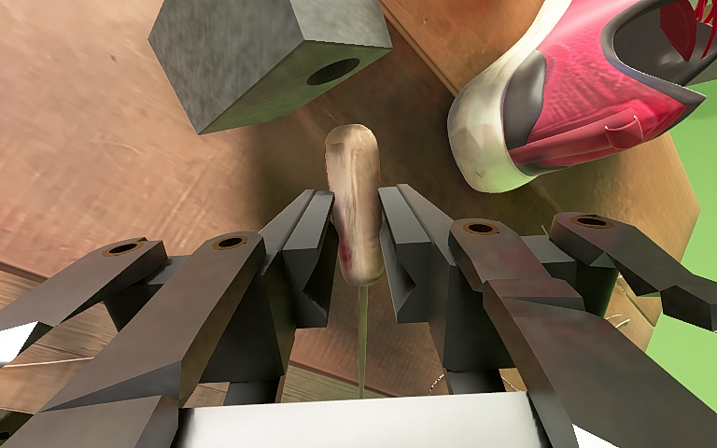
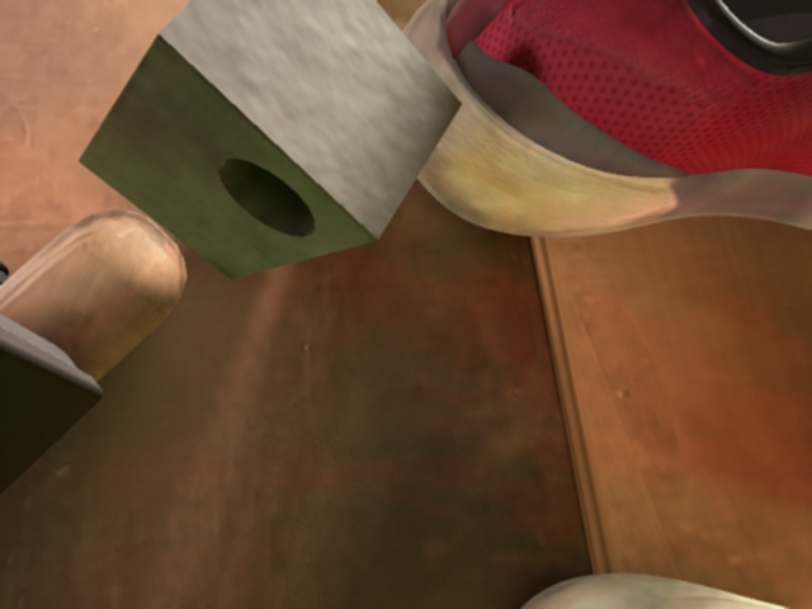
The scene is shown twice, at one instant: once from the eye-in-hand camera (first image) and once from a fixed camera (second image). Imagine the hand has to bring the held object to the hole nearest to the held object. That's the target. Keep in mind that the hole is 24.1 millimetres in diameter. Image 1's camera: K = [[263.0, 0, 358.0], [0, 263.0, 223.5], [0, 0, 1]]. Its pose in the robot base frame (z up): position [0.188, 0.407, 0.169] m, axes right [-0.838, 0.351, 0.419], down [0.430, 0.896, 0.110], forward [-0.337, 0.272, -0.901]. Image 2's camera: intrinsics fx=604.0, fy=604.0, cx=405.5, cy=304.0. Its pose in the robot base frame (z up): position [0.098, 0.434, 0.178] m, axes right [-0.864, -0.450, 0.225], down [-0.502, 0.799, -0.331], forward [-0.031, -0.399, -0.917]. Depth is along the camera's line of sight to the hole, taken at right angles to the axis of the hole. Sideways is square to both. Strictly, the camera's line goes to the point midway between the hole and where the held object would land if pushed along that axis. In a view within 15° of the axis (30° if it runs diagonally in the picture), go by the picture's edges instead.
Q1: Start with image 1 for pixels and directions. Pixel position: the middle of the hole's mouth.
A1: [333, 72]
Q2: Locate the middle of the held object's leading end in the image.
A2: [348, 124]
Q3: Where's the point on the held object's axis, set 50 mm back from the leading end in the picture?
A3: [360, 242]
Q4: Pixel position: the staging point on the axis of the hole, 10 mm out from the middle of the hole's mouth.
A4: [341, 97]
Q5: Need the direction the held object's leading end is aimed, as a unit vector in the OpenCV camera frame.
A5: [-0.09, -0.94, -0.33]
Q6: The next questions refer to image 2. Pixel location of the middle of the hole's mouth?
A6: [266, 200]
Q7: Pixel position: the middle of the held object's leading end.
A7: [163, 233]
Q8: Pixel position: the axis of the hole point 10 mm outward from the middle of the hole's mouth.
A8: [241, 234]
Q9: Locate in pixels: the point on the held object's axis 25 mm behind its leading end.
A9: [54, 331]
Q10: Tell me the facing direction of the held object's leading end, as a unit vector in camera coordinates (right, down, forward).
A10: [0.66, -0.71, 0.25]
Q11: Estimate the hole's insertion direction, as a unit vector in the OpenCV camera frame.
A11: [0.45, -0.80, 0.40]
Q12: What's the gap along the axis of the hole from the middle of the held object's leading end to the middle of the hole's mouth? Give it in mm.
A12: 23 mm
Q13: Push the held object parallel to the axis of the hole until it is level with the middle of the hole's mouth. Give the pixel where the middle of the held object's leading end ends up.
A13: [232, 147]
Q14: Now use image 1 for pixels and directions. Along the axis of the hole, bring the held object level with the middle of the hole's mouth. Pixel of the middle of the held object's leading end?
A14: [326, 63]
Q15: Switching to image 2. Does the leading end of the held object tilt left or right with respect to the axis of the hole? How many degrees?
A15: Right, 9°
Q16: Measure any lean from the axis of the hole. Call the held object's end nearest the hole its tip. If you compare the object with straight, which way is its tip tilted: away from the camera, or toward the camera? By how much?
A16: Toward the camera, 13 degrees
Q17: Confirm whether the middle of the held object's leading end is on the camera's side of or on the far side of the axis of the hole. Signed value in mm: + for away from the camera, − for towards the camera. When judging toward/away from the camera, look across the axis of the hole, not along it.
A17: -10
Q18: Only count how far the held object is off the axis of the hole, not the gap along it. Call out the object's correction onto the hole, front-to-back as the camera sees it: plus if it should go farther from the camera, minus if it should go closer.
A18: +10 mm
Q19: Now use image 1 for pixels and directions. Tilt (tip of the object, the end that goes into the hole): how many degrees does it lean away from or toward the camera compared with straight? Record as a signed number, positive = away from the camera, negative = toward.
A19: -2°
